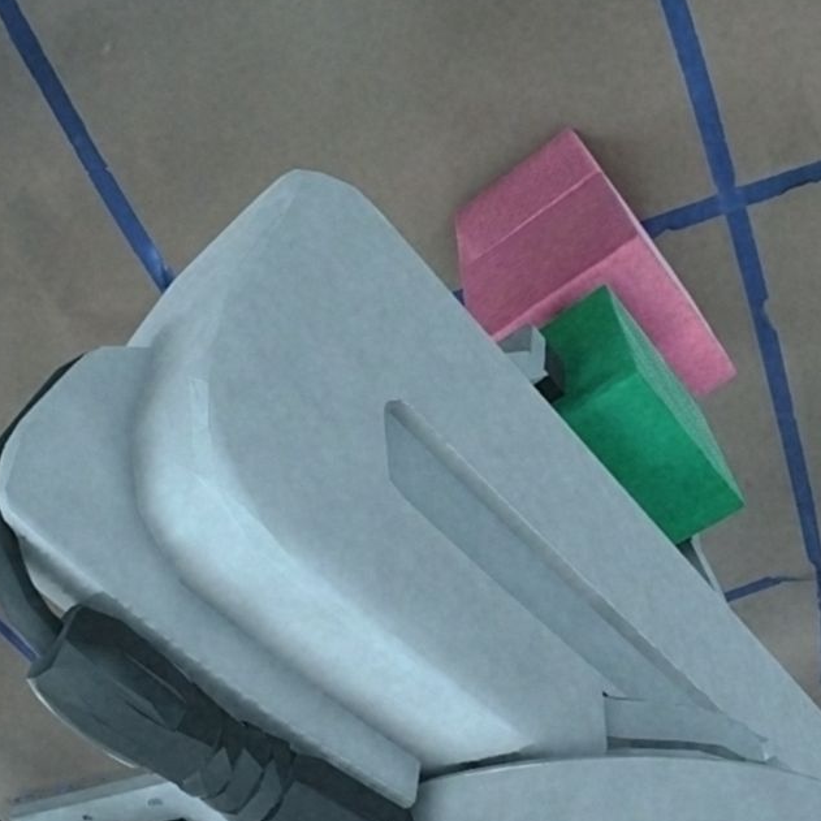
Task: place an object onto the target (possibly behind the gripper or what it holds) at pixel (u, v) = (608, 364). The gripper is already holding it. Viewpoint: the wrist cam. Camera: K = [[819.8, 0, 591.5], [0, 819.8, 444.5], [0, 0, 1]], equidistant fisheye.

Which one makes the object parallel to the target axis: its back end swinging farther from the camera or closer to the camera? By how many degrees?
5.5° farther
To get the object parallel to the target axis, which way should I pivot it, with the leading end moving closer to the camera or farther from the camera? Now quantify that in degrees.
5.5° closer
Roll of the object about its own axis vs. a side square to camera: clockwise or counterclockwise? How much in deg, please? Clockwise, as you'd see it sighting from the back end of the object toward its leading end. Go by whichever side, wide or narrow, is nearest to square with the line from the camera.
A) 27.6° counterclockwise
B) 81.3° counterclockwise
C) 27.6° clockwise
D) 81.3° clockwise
A
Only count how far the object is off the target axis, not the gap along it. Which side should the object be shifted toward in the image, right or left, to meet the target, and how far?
Right, 10.9 mm
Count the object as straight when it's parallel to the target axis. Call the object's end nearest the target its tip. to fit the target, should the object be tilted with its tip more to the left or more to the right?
left
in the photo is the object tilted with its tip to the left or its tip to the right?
right
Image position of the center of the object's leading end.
(578, 396)
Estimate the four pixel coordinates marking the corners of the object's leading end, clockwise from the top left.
(454, 389), (605, 281), (698, 403), (555, 496)
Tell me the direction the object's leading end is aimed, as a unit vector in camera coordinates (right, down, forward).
[-0.09, -0.53, 0.84]
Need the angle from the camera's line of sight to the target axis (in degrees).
32.6
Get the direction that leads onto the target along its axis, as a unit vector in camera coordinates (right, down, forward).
[-0.16, -0.59, 0.79]
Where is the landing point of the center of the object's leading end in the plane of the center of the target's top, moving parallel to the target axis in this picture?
(572, 374)
